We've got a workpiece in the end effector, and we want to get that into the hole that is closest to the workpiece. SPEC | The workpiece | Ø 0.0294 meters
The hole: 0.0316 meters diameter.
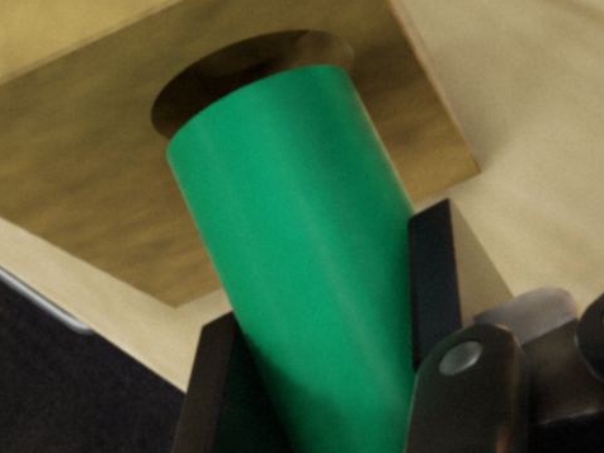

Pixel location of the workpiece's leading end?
x=258, y=116

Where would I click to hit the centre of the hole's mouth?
x=254, y=90

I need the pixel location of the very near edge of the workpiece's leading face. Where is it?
x=247, y=83

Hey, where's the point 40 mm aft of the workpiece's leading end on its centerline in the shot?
x=374, y=365

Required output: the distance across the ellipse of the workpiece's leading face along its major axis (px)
199 px

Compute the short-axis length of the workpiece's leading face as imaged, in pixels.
63 px

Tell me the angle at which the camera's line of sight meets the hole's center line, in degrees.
63 deg

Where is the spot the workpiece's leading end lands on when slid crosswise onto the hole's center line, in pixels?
x=262, y=113

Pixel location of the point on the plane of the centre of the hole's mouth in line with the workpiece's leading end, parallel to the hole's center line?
x=249, y=92

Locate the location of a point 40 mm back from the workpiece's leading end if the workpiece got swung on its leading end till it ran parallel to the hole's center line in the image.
x=349, y=369

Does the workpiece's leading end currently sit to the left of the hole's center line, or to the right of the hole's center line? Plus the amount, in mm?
left, 1 mm

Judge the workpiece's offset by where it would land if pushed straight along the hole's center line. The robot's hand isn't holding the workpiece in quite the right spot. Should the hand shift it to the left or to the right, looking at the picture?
It should shift it to the right.

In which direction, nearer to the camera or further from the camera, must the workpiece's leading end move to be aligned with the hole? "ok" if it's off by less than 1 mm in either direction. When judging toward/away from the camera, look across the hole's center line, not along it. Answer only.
ok

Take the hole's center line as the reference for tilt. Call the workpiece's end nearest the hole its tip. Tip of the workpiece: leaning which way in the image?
Left

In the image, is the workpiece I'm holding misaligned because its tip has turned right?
No

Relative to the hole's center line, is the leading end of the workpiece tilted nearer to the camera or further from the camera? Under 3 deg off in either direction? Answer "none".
nearer
